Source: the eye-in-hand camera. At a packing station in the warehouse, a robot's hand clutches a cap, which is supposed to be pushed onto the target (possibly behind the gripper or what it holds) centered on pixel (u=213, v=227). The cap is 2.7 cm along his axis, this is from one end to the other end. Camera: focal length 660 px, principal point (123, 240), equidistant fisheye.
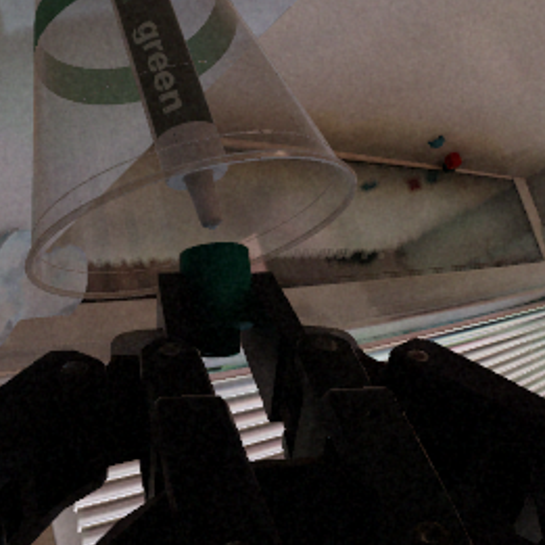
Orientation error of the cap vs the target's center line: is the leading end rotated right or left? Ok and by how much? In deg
Right, 12°

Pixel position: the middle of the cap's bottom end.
(213, 251)

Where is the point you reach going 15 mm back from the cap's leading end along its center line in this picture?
(216, 307)

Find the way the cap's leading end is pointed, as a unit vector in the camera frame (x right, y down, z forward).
[-0.02, -0.95, 0.31]

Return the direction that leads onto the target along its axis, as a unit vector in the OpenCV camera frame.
[-0.23, -0.91, 0.34]

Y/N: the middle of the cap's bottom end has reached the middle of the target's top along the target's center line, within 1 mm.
No

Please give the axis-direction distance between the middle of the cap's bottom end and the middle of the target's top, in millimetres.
6.2 mm

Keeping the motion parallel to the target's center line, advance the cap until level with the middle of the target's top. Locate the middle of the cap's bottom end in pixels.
(207, 229)

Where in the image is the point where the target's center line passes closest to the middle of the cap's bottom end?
(220, 249)
